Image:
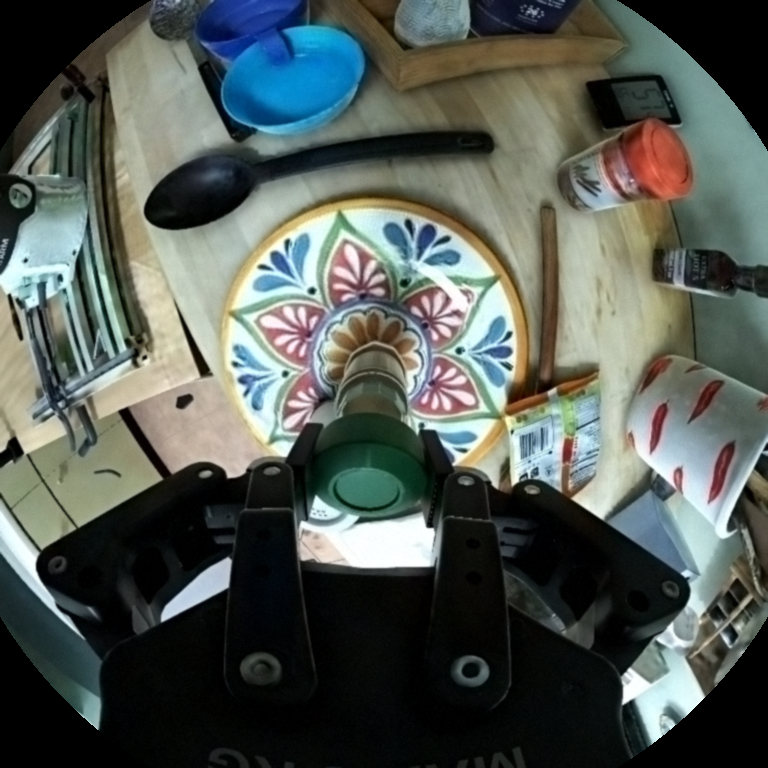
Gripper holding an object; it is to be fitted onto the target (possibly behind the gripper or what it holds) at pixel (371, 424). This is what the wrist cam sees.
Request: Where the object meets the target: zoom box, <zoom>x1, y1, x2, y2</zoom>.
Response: <zoom>260, 310, 470, 520</zoom>
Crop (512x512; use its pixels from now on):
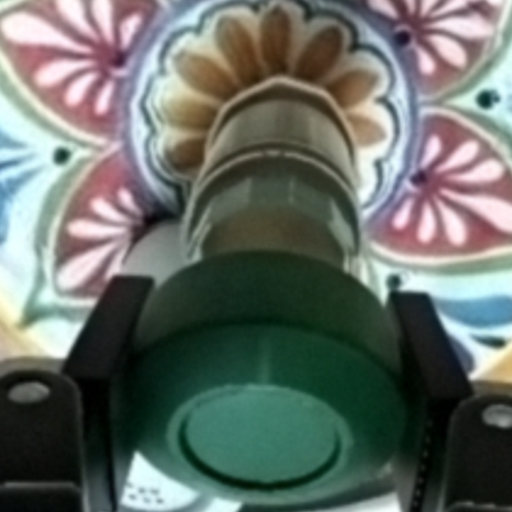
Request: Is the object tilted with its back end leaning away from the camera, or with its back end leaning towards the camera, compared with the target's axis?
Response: away
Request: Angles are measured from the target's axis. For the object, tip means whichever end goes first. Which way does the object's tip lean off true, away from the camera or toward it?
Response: Toward
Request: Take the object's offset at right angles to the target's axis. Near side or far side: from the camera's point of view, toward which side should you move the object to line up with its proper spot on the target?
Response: Far side
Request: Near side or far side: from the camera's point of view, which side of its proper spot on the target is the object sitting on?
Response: Near side
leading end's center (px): (266, 351)
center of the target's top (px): (271, 278)
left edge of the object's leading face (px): (138, 339)
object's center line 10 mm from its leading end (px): (263, 399)
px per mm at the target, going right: 5.0
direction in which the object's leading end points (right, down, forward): [0.02, -0.53, 0.85]
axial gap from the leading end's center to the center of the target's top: 35.5 mm
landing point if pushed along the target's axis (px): (273, 254)
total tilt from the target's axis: 13°
